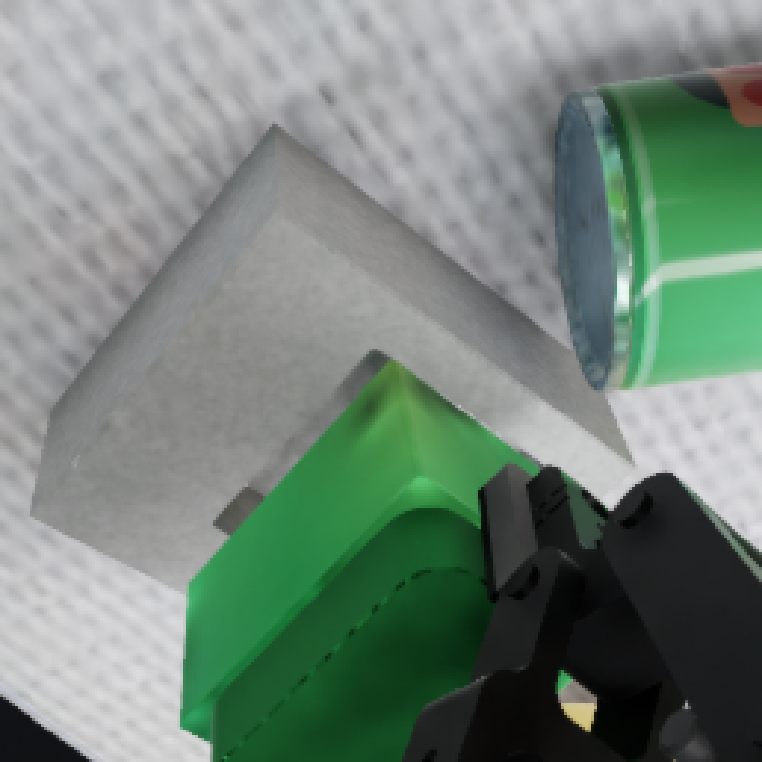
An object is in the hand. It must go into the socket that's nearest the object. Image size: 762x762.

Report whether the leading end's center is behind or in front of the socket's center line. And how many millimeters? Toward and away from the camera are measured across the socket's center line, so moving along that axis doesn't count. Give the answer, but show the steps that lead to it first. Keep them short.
Leading end at [407, 560], socket at [389, 502]
Gap along the axis ≈ 55.3 mm
Pushed straight in, it lands at [382, 404]
Its miss has a component of 98.4 px toward the viewer
Scale that way ≈ 3.37 px/mm
Offset = 98.4 / 3.37 = 29.2 mm
Final answer: 29.2 mm in front
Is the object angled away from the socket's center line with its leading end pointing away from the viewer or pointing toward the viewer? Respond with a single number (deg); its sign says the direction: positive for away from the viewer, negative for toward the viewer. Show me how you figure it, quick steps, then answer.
Leading end at [407, 560]
30 mm back along its center line: [427, 656]
If it were straight, that would be at [425, 670]
The difference has a component of 12.2 px toward the viewer
At about 3.89 px/mm, that's 12.2 / 3.89 = 3.1 mm
Its back end leans asin(3.1 / 30) = 6° that way, so its leading end points away from the viewer
Final answer: 6
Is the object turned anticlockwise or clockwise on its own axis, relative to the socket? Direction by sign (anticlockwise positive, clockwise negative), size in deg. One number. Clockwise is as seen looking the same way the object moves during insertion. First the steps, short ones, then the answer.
Across its leading end, its midline runs from [309, 658] to [516, 451]
Matched to the socket, that would run from [311, 660] to [514, 449]
So it's rolled about 1° clockwise
Final answer: -1
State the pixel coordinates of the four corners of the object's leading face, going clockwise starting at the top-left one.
[392, 357], [626, 534], [420, 723], [185, 586]
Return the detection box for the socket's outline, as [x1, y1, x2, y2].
[210, 346, 568, 630]
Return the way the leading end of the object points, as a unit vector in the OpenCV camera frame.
[-0.11, -0.57, 0.82]
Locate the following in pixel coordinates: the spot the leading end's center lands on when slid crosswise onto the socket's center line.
[414, 662]
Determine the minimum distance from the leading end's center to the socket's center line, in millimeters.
29.3
